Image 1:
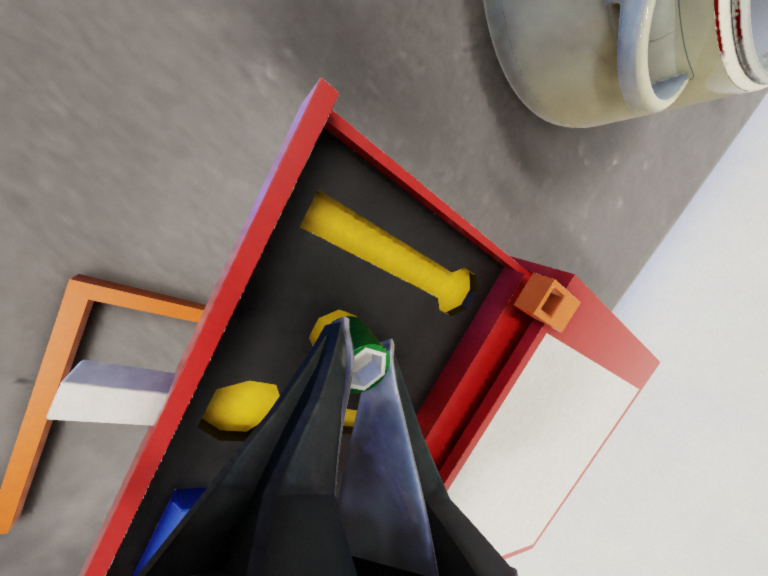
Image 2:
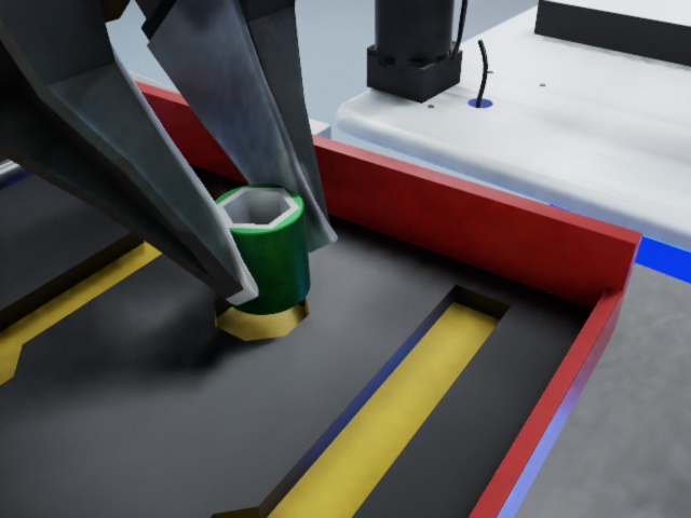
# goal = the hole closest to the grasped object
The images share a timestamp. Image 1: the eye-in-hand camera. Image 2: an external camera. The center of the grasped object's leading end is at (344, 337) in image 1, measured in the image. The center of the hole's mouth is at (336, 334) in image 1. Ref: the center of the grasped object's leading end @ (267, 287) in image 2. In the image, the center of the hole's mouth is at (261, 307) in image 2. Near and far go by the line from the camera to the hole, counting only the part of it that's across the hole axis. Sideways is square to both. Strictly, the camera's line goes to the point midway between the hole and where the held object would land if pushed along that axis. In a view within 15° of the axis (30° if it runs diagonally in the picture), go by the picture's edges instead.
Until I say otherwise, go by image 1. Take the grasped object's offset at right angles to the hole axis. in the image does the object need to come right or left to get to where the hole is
left

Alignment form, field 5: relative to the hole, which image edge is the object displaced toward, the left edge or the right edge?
Right edge
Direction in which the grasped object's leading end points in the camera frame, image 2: [0.03, 0.80, 0.60]

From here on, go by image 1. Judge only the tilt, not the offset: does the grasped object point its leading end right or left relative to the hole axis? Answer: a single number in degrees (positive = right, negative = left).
0

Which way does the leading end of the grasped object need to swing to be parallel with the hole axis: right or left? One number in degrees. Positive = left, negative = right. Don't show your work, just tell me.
0
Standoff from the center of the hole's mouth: 8 mm

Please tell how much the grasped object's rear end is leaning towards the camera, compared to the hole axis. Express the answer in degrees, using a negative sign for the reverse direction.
-2

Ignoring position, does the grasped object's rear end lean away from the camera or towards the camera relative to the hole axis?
Away
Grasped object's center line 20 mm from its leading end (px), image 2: (258, 221)
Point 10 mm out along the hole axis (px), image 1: (342, 345)

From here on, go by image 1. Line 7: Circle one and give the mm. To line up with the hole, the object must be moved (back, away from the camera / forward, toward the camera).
Back, away from the camera, 2 mm

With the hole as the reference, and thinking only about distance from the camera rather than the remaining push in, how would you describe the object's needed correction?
Further from the camera
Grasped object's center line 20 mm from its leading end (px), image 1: (361, 363)
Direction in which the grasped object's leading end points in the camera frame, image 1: [-0.45, -0.36, 0.82]
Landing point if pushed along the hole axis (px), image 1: (339, 329)
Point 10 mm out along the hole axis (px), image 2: (258, 277)
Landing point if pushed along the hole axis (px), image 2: (269, 311)
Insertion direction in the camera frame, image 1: [-0.44, -0.33, 0.83]

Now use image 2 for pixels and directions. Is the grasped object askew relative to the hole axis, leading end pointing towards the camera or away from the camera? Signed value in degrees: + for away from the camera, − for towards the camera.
1

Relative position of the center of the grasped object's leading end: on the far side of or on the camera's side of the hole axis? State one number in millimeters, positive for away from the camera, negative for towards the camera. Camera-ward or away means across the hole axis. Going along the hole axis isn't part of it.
-2
